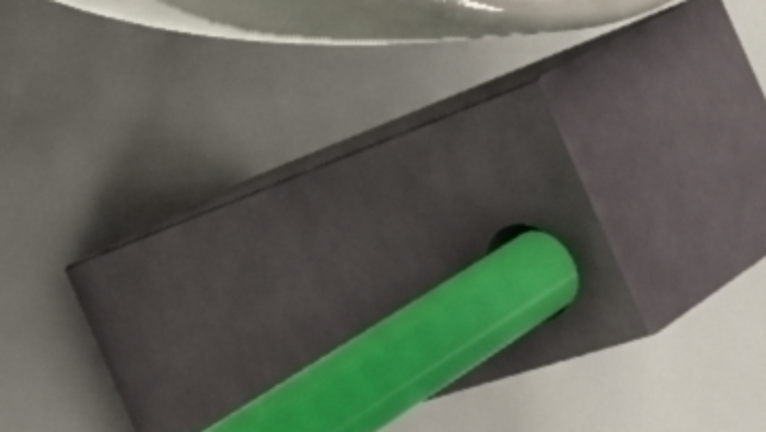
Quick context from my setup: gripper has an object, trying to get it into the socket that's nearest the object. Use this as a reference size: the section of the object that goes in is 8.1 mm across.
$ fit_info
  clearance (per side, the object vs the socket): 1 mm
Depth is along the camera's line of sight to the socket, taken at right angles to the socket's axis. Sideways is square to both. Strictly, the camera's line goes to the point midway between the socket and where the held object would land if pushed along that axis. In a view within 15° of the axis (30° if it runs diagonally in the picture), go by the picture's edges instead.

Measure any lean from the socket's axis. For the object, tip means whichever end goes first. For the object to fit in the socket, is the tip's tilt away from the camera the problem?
No
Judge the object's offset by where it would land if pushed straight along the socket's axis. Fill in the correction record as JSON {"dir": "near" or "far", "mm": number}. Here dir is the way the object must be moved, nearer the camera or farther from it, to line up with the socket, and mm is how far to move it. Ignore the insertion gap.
{"dir": "far", "mm": 2.5}
